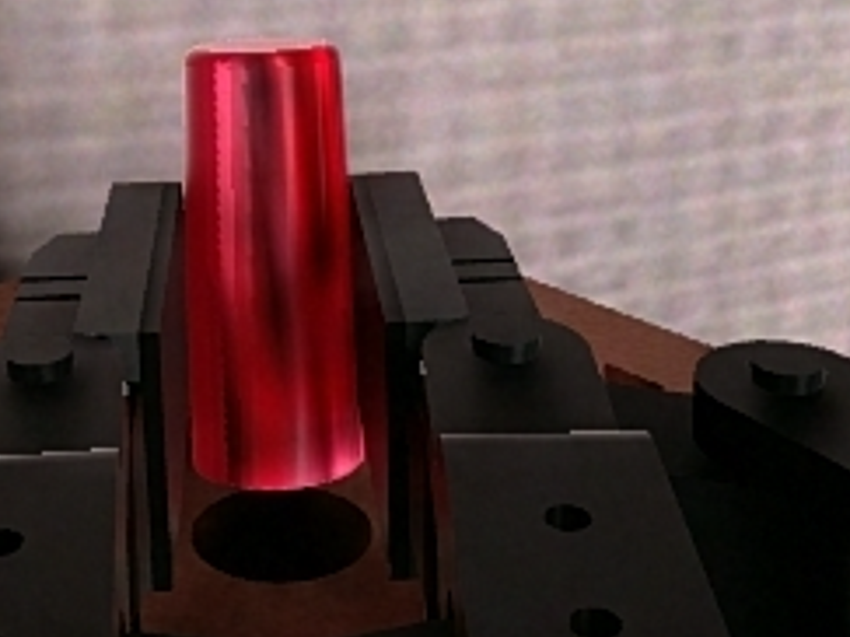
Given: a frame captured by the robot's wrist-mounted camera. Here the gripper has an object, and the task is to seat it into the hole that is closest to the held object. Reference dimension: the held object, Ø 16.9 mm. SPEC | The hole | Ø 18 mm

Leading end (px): (278, 457)
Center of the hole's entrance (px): (281, 531)
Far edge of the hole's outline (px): (280, 485)
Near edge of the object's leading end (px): (278, 490)
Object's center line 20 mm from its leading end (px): (270, 259)
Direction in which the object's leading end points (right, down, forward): [0.04, 1.00, 0.08]
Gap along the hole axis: 7 mm
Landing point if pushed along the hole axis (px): (279, 520)
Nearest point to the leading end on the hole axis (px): (280, 468)
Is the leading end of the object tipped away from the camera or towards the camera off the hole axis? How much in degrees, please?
7 degrees towards
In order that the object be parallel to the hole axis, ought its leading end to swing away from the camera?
Yes
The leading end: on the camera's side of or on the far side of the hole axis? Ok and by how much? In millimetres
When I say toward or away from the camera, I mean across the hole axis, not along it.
2 mm to the far side
